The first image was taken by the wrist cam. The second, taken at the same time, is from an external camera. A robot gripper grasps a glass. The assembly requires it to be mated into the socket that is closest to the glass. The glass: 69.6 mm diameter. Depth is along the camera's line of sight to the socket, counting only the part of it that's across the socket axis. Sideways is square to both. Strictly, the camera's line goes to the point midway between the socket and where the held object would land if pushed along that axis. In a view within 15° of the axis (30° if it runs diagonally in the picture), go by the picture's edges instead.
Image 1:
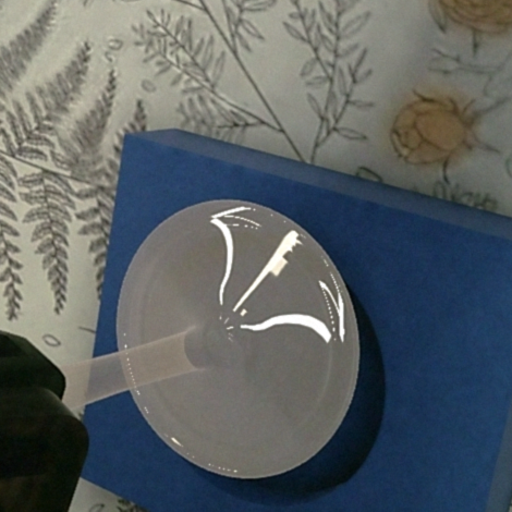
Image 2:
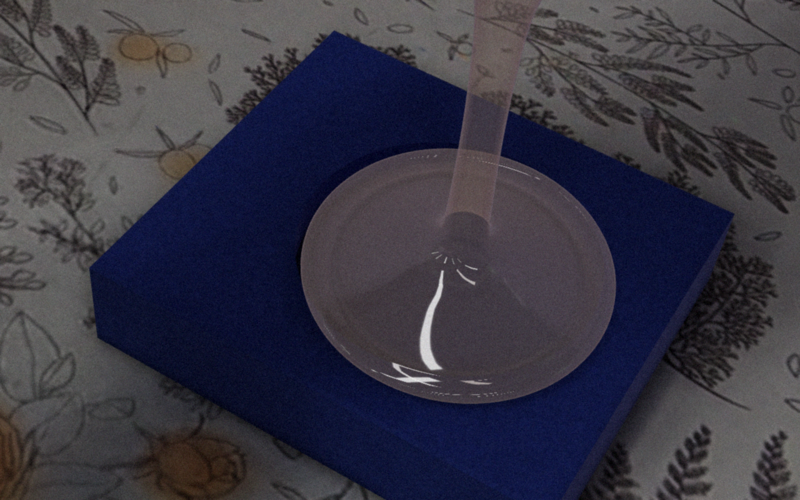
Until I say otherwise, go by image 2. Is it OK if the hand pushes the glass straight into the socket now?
No. Tilt the glass's rear end 4° away from the camera, pivoting on its leading end. Shift the glass 3 mm left and 9 mm away from the camera. Then slide it straight in.

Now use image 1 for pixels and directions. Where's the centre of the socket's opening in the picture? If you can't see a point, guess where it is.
(254, 369)

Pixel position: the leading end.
(233, 338)

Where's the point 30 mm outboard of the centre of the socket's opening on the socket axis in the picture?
(191, 399)

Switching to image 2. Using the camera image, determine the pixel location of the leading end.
(458, 272)

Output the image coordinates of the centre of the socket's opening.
(450, 250)

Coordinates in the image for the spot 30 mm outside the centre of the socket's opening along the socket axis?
(466, 157)

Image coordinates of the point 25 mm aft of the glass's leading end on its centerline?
(470, 199)

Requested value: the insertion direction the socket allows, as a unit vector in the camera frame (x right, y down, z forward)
[-0.09, 0.66, 0.74]

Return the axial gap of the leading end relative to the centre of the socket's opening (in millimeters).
3

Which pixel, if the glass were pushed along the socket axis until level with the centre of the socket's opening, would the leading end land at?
(456, 282)

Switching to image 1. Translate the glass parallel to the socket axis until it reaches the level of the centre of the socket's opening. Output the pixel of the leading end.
(240, 335)

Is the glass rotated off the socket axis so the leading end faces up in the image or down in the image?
Down

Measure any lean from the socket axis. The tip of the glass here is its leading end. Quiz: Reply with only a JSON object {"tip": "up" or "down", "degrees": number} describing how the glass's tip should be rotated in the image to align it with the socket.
{"tip": "up", "degrees": 3}
